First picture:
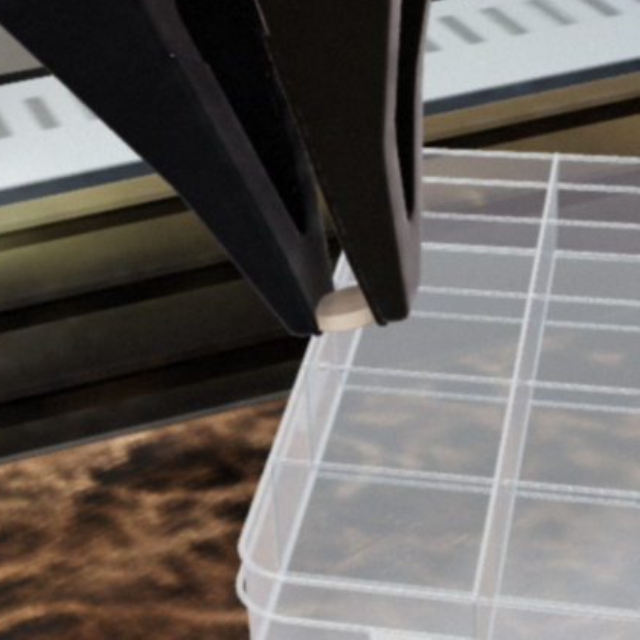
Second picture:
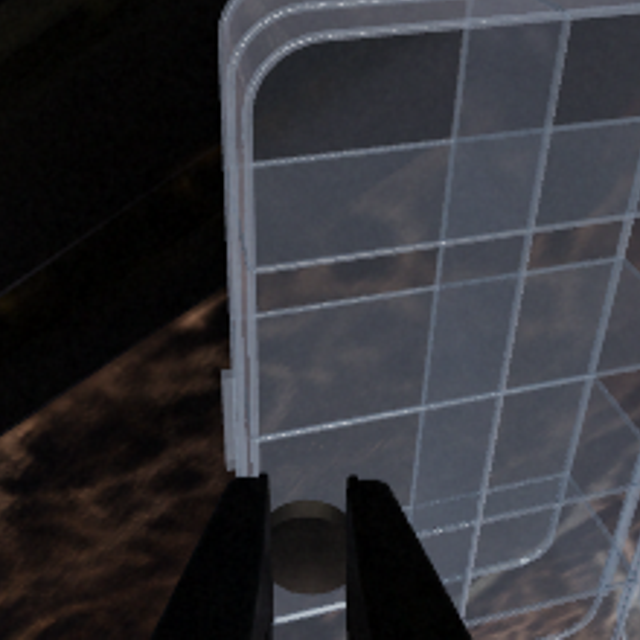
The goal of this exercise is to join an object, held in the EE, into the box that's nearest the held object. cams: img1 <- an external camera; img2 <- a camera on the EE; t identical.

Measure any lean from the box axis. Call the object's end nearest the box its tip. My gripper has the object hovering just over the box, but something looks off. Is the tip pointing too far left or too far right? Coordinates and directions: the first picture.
Too far right.
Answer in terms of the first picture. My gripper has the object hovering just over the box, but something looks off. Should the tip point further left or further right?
Further left.
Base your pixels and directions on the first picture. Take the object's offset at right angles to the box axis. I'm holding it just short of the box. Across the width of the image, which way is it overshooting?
To the left.
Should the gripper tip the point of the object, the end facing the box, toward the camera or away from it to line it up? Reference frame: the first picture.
Away from it
